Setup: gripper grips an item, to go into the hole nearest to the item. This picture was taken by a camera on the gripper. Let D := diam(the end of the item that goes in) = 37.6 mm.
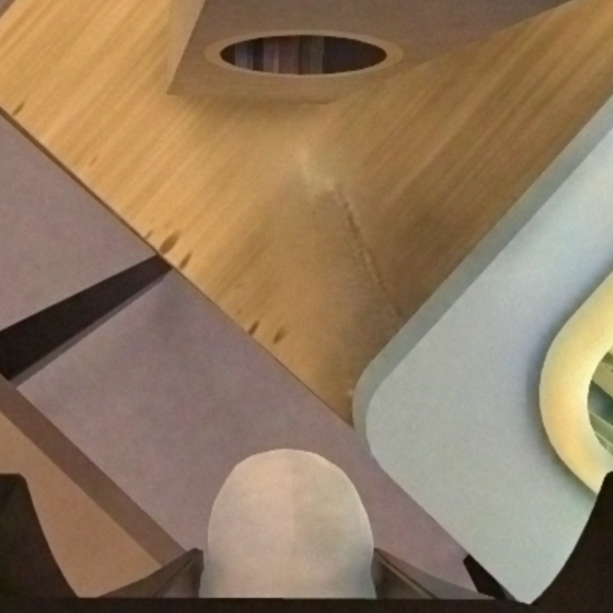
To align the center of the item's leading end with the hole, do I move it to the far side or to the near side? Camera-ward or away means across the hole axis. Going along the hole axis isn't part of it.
far side
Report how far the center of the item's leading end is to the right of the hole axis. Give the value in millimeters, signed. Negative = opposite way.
0.5
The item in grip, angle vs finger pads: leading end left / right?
right
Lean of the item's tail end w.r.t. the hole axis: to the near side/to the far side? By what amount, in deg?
far side, 1.2°
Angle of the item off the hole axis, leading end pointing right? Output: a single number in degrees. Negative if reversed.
0.1
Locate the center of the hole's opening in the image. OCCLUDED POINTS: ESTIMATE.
[301, 57]
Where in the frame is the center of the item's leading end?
[292, 456]
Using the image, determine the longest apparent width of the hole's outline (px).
167 px
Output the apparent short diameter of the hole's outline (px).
40 px
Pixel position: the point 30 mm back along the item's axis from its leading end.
[288, 586]
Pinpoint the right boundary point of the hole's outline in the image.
[386, 58]
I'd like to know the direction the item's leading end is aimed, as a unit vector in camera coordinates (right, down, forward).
[0.03, -1.00, 0.00]
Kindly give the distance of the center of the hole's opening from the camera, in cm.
14.2 cm
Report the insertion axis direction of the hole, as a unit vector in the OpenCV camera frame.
[0.03, -1.00, 0.02]
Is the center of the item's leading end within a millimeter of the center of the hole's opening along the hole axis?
no
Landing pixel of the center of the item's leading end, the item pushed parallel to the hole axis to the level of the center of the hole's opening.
[304, 54]
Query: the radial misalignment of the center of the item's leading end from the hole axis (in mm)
3.5 mm
